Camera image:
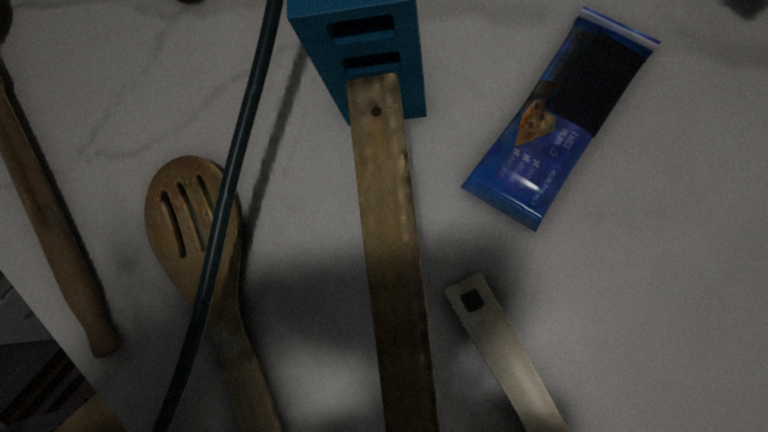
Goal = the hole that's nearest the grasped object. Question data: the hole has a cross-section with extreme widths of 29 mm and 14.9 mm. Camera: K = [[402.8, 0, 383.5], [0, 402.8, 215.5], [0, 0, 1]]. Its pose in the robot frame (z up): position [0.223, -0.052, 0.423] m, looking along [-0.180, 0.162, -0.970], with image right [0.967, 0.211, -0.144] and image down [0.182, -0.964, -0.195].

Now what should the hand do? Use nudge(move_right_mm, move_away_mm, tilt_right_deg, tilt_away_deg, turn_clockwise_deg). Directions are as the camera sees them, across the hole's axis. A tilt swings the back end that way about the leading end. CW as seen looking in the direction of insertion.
nudge(0.2, 6.2, -3, 1, 1)
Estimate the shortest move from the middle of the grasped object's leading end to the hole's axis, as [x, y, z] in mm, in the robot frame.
[-0.7, -0.2, -6.2]
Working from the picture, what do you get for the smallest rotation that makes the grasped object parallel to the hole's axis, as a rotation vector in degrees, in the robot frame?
[1, 0, -3]
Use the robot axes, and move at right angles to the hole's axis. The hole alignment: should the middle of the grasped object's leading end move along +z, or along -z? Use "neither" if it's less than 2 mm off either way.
-z
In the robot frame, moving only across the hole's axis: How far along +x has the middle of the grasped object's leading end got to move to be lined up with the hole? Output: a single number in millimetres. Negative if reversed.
-0.7
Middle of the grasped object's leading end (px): [372, 80]
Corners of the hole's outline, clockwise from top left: [339, 59], [399, 50], [402, 68], [346, 75]
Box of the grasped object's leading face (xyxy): [345, 69, 398, 90]
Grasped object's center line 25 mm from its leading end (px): [377, 129]
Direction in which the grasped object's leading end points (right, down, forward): [-0.11, -0.97, 0.22]
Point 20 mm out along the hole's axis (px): [373, 100]
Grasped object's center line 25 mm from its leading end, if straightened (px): [374, 129]
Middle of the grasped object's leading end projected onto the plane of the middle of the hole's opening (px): [370, 56]
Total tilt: 4°
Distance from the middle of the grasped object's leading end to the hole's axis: 6.2 mm
